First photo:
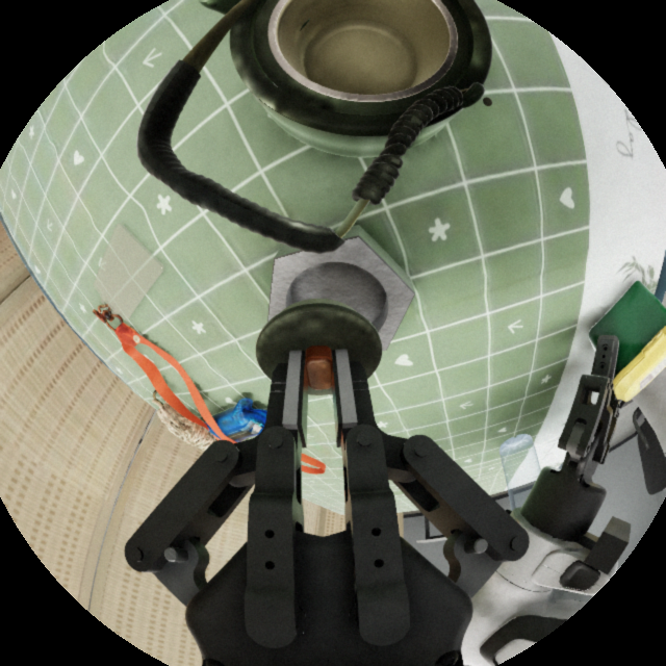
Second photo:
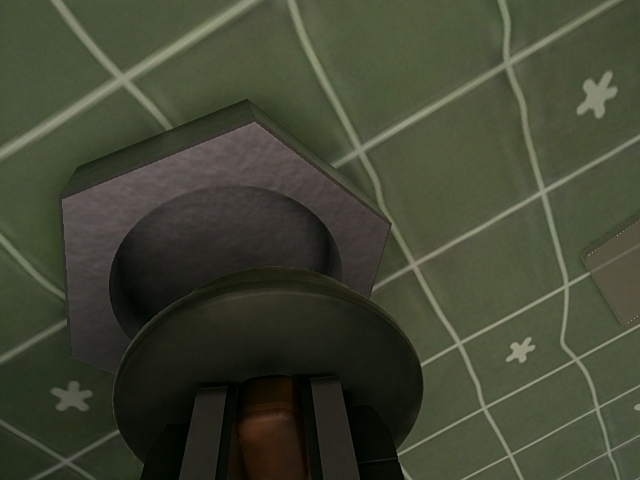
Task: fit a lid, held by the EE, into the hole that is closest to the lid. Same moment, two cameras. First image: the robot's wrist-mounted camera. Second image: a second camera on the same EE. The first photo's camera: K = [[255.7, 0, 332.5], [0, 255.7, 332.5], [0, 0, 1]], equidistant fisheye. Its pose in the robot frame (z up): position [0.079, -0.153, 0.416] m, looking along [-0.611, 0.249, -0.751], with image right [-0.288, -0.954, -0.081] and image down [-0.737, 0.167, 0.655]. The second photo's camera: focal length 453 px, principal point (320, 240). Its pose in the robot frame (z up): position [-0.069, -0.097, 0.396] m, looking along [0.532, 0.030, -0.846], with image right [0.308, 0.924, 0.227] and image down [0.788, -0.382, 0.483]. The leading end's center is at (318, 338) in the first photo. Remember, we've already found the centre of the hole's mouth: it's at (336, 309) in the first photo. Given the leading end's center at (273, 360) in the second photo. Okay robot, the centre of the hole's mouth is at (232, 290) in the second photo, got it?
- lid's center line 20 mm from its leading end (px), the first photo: (319, 369)
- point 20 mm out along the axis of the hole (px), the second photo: (238, 341)
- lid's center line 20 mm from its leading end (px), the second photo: (274, 439)
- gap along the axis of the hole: 27.0 mm
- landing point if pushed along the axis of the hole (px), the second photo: (259, 289)
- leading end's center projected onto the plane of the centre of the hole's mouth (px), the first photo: (324, 307)
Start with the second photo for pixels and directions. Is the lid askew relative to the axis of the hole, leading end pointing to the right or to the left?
right
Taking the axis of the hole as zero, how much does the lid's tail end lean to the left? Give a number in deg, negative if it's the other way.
7
